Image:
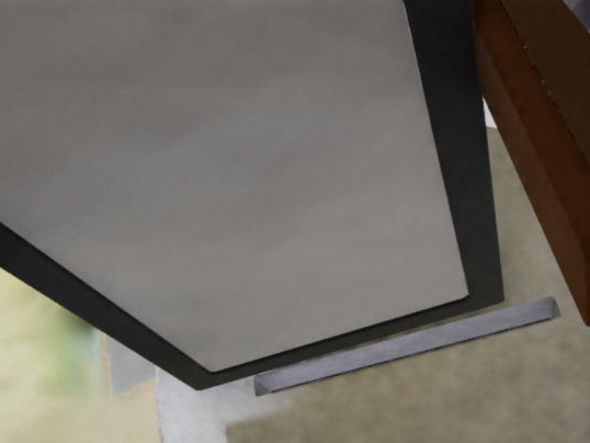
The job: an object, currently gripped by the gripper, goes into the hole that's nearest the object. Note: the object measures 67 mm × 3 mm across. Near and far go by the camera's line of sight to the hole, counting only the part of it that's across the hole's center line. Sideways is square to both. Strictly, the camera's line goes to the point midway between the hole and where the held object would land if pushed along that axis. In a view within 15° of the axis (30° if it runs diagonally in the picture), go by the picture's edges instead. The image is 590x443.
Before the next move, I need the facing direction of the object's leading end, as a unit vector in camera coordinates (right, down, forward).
[0.35, 0.40, 0.85]
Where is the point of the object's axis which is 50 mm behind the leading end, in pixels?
(265, 241)
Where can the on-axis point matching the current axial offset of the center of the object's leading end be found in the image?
(387, 326)
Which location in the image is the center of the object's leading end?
(341, 343)
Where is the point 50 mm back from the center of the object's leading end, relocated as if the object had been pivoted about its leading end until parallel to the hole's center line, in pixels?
(268, 240)
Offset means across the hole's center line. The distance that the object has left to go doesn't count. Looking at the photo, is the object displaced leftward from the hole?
Yes
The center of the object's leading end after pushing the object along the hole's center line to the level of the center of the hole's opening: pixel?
(356, 363)
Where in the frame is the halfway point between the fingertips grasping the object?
(197, 138)
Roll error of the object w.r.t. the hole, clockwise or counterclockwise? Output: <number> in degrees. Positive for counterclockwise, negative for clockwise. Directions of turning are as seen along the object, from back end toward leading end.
1
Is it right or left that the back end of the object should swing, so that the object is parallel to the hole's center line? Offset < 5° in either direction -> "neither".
neither
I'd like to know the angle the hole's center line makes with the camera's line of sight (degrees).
20°
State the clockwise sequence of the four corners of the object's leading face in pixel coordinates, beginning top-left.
(195, 379), (500, 289), (505, 302), (197, 392)
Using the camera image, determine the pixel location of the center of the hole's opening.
(398, 348)
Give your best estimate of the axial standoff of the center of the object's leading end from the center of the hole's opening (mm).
15 mm
